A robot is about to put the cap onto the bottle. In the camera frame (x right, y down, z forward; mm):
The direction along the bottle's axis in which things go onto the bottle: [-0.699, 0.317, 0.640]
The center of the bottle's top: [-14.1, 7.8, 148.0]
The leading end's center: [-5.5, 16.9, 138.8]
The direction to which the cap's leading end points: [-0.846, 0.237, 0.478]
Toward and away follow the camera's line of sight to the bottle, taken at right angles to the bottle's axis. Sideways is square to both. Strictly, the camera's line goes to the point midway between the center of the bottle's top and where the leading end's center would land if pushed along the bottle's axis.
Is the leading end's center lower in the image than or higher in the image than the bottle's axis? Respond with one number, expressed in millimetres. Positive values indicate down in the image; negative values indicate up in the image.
12.2
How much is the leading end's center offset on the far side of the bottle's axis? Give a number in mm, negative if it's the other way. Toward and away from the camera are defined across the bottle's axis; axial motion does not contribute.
-3.6
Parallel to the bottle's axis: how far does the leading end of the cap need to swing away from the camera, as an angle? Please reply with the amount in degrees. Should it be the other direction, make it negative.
11
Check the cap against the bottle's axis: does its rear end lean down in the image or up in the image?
down
